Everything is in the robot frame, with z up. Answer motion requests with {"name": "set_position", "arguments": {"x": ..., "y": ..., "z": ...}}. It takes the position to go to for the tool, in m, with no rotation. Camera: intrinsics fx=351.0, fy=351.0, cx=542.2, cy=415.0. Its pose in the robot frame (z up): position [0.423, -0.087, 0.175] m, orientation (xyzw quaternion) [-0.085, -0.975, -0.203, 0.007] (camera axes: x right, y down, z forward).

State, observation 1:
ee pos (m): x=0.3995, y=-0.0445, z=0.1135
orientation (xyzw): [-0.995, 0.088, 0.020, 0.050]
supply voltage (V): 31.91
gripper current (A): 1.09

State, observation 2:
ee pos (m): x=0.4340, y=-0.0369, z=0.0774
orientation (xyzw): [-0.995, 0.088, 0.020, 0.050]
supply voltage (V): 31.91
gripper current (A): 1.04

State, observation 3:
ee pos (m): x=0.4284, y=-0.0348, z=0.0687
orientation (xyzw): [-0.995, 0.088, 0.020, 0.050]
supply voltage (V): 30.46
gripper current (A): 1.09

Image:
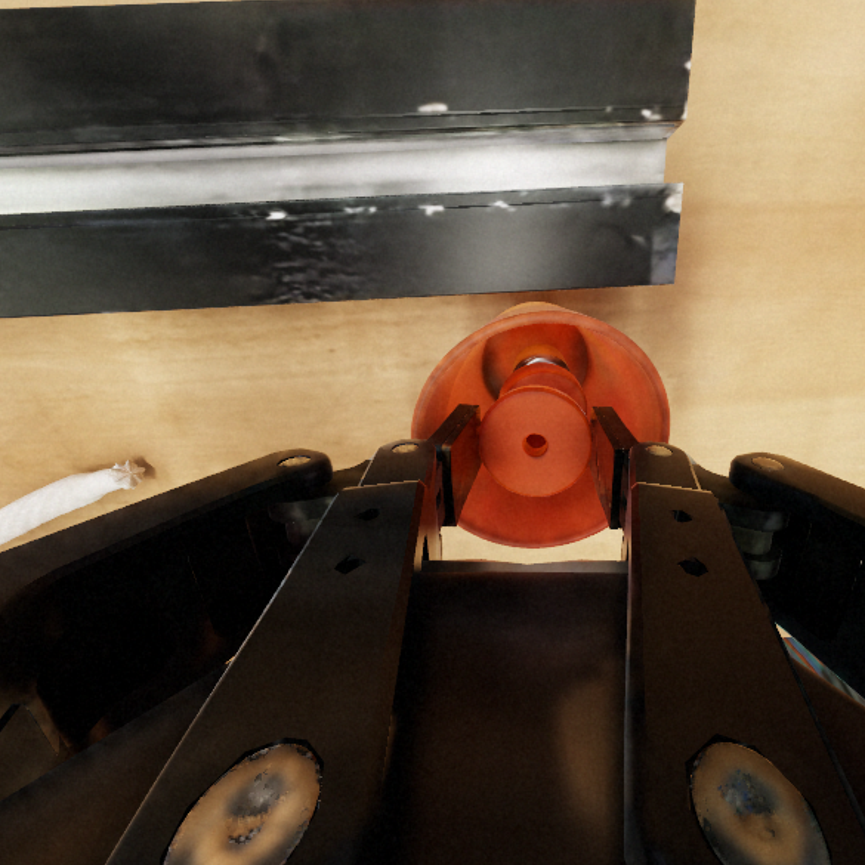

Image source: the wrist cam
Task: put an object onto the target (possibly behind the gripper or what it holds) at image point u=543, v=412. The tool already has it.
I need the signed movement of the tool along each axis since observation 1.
x=0.0289, y=0.0097, z=-0.0448

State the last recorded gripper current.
1.09 A

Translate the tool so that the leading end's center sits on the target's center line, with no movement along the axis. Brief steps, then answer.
Now at x=0.4284, y=-0.0348, z=0.0687
Move by x=-0.0035, y=0.0026, z=0.0000
x: 0.4284 - 0.0035 = 0.4249
y: -0.0348 + 0.0026 = -0.0322
z: 0.0687 + 0.0000 = 0.0687
=> {"name": "set_position", "arguments": {"x": 0.4249, "y": -0.0322, "z": 0.0687}}

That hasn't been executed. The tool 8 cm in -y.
{"name": "set_position", "arguments": {"x": 0.4284, "y": -0.1148, "z": 0.0687}}
